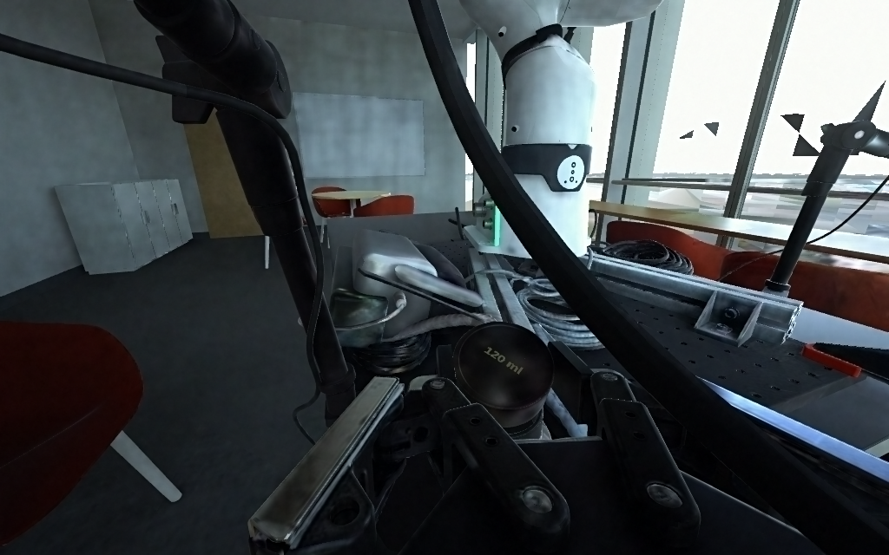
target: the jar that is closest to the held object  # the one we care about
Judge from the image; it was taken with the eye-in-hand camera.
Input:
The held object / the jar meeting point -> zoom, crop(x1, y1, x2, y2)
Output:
crop(450, 300, 610, 460)
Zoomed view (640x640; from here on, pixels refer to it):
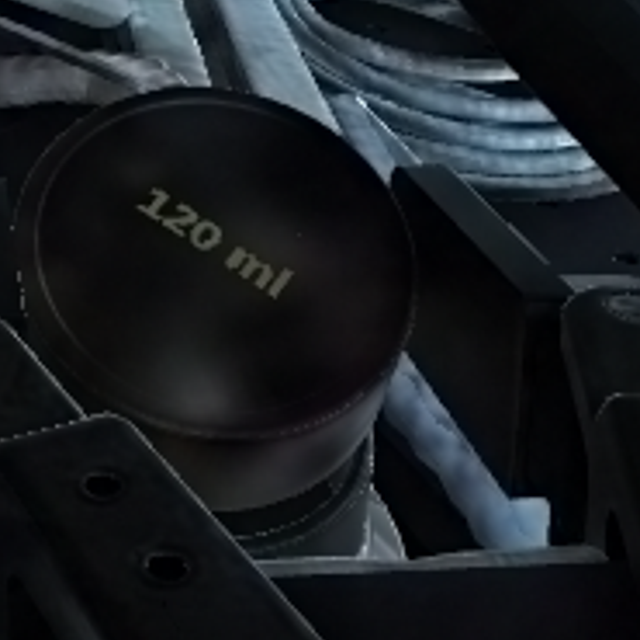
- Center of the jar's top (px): (194, 409)
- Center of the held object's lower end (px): (197, 318)
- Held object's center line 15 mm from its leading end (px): (212, 247)
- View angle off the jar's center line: 51°
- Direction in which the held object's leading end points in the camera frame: [-0.01, 0.76, 0.65]
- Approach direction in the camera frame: [0.01, 0.95, 0.32]
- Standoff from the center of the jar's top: 14 mm
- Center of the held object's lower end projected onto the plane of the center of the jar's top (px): (192, 409)
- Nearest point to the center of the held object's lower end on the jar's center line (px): (199, 317)
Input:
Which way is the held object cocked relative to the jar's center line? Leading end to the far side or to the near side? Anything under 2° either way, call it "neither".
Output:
Far side
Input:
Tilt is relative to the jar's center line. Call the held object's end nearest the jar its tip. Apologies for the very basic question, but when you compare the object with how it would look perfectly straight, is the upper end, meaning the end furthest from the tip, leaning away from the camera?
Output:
No
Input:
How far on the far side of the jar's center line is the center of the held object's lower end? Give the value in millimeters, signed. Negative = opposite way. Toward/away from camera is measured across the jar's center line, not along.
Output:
0
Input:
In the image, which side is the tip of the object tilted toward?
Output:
Left
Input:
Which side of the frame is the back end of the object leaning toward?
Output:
Right
